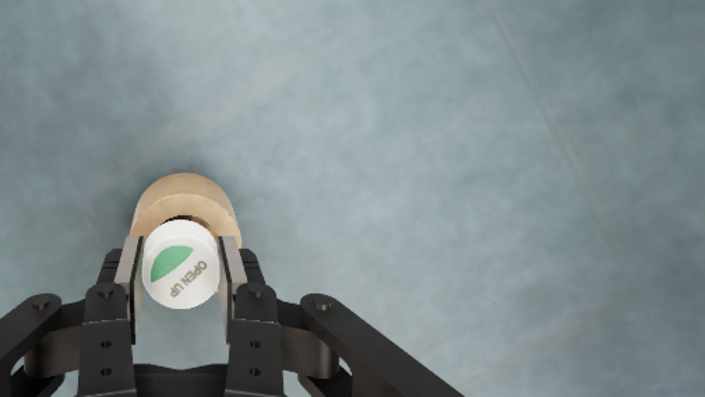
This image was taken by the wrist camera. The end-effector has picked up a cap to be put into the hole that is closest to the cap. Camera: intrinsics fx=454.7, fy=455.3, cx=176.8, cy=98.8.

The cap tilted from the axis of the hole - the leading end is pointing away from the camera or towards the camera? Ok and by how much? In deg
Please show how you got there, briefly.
Leading end at [180, 255]
10 mm back along its center line: [181, 268]
If it were straight, that would be at [180, 268]
The difference has a component of 0.1 px away from the camera
At about 2.42 px/mm, that's 0.1 / 2.42 = 0.0 mm
Its rear end leans asin(0.0 / 10) = 0° that way
So: 0°

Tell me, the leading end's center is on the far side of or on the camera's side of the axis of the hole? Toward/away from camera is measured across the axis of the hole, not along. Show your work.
Leading end at [180, 255], hole at [185, 249]
Gap along the axis ≈ 17.9 mm
Pushed straight in, it lands at [180, 236]
Its miss has a component of 12.9 px towards the camera
Scale that way ≈ 2.11 px/mm
Offset = 12.9 / 2.11 = 6.1 mm
So: camera's side

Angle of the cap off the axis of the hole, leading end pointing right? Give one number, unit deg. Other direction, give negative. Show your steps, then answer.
Leading end at [180, 255]
10 mm back along its center line: [181, 268]
If it were straight, that would be at [180, 268]
The difference has a component of 0.3 px right
At about 2.58 px/mm, that's 0.3 / 2.58 = 0.1 mm
Its rear end leans asin(0.1 / 10) = 1° that way, so its leading end points left
So: -1
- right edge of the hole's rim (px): [220, 248]
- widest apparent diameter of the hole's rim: 71 px
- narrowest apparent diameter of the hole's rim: 67 px
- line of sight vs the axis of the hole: 26°
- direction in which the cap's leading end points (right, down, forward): [-0.01, -0.14, 0.99]
